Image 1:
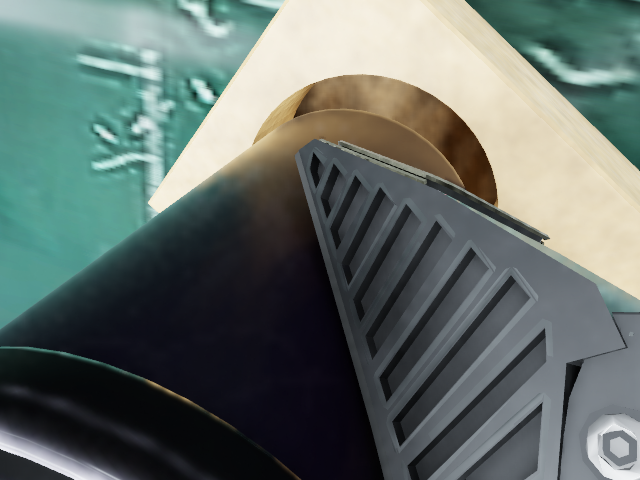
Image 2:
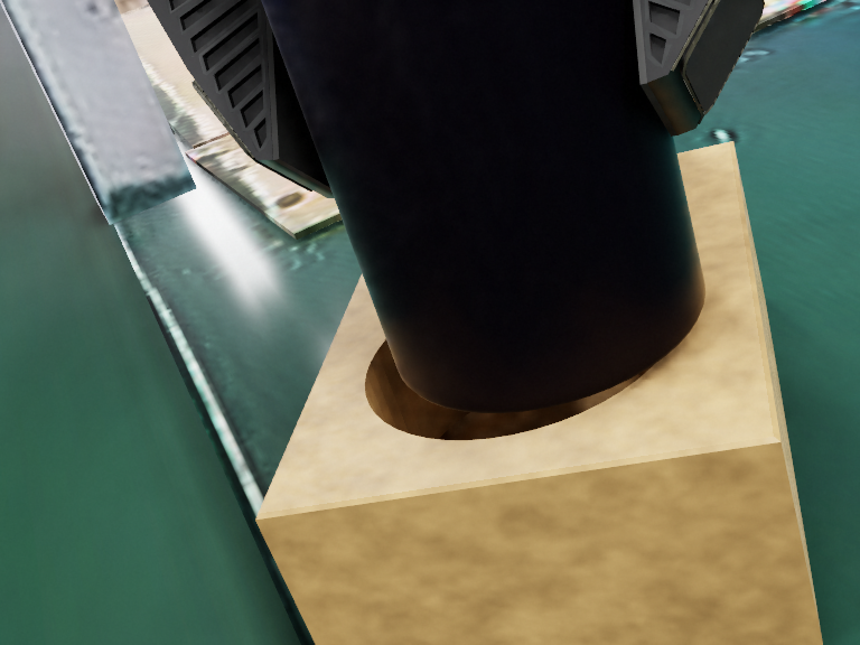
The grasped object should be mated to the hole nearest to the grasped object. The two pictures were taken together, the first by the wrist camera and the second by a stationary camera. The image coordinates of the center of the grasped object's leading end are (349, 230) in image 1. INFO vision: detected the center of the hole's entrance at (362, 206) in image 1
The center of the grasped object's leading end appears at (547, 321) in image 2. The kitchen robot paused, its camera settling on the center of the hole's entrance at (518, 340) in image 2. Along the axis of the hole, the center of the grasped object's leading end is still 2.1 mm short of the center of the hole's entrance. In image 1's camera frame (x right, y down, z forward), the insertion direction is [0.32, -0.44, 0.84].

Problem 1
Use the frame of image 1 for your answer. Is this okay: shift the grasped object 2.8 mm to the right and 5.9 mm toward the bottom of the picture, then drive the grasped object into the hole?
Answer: No. That move goes the wrong way. Shift the grasped object 2.8 mm to the right and 5.9 mm toward the top of the picture. Then guide it straight in.
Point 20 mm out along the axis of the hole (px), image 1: (339, 242)
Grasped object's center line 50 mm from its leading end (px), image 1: (270, 355)
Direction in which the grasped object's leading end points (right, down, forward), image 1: [0.32, -0.45, 0.84]
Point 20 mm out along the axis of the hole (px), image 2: (489, 251)
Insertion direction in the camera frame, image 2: [0.30, 0.84, 0.45]
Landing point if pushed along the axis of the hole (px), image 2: (550, 330)
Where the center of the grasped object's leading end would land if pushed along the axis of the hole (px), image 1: (351, 226)
